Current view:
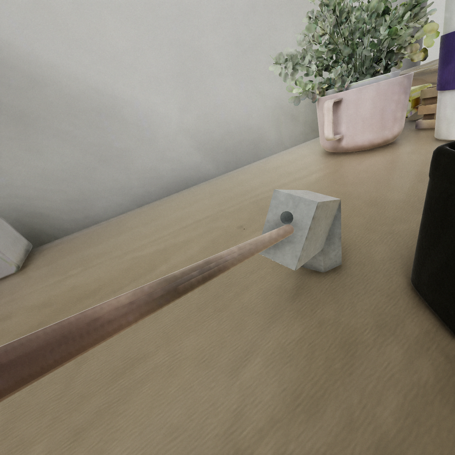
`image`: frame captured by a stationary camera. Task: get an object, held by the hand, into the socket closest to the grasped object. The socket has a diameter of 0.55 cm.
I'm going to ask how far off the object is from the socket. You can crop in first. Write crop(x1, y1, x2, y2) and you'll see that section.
crop(240, 180, 340, 280)
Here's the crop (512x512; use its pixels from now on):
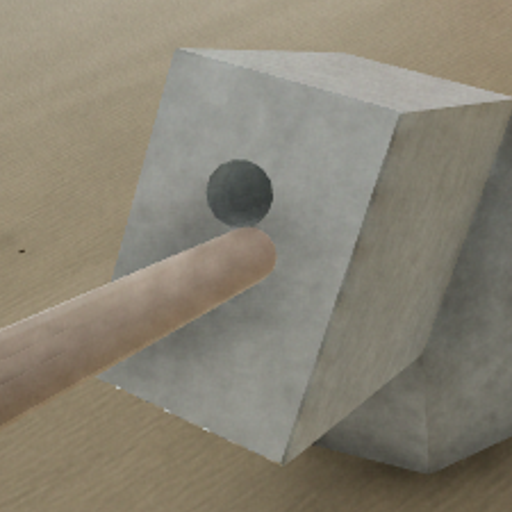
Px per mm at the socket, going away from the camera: 12.2
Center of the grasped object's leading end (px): [253, 252]
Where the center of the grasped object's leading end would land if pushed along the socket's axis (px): [294, 237]

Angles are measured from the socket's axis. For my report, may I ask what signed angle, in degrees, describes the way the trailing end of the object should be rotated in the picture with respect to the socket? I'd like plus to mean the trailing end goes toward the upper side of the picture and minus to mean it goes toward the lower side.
+3°

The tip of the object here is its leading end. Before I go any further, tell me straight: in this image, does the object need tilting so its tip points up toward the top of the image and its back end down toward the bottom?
No

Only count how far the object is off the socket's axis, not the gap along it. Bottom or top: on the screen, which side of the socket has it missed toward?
bottom

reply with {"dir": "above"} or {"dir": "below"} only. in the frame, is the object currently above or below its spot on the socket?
{"dir": "below"}

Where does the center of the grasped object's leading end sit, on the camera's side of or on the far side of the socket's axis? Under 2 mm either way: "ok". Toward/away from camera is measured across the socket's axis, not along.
Camera's side
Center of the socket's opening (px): [239, 193]
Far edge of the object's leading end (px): [228, 258]

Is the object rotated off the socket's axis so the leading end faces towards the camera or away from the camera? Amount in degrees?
Towards, 3 degrees

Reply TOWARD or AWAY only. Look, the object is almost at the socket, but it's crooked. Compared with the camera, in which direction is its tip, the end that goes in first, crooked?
TOWARD
